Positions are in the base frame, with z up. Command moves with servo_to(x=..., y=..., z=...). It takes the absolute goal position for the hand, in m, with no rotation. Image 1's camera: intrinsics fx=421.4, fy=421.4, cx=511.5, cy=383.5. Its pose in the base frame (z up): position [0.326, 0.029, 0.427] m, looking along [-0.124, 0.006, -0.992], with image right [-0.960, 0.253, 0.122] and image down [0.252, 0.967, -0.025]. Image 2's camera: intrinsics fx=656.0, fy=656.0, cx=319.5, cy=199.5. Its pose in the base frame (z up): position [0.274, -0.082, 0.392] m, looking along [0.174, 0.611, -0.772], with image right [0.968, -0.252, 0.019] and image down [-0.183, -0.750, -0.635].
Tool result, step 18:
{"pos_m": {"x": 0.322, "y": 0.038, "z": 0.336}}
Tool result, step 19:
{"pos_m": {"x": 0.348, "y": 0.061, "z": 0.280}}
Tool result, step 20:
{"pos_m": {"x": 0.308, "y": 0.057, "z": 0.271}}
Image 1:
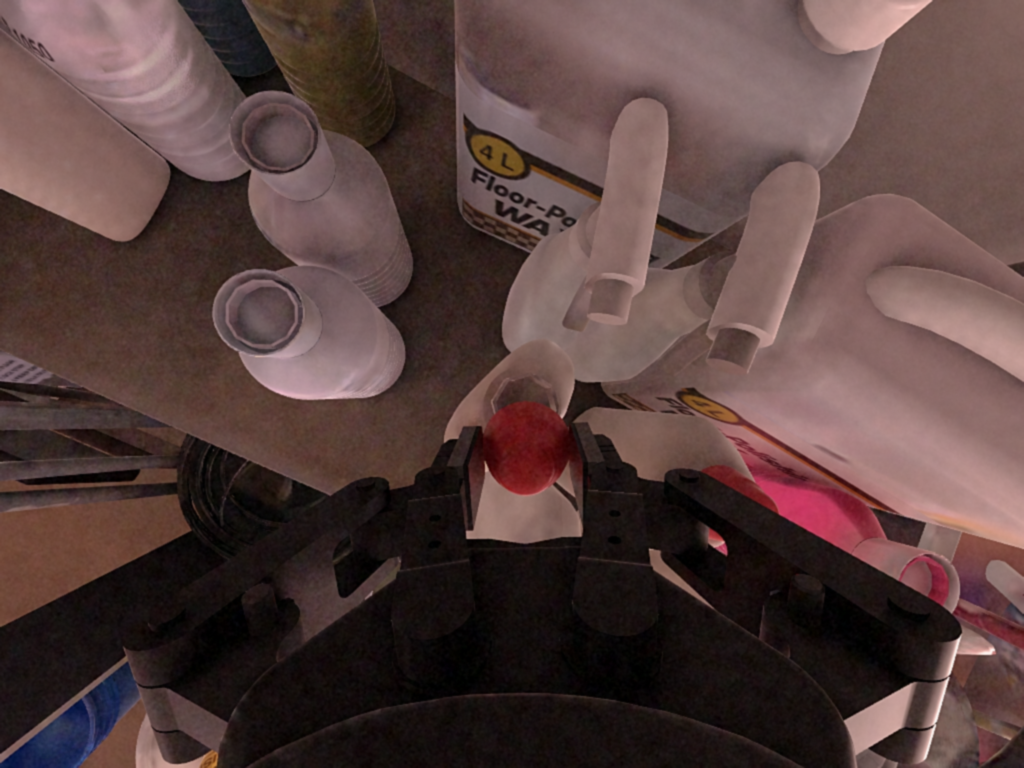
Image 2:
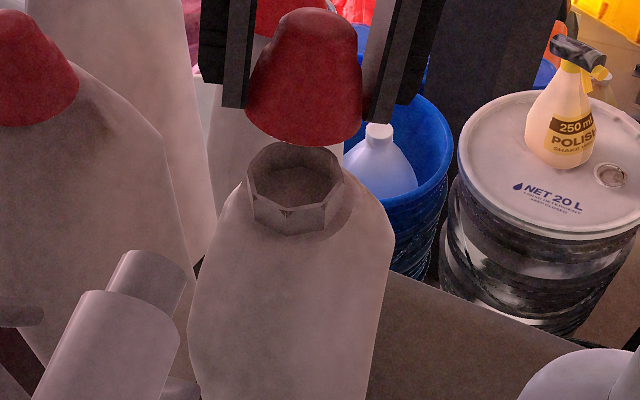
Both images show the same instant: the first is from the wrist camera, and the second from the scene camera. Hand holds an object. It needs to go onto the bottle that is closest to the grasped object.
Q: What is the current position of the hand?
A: {"x": 0.308, "y": 0.057, "z": 0.271}

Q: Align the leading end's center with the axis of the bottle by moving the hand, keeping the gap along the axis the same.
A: servo_to(x=0.302, y=0.043, z=0.271)

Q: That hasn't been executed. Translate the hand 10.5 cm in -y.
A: servo_to(x=0.308, y=-0.048, z=0.271)
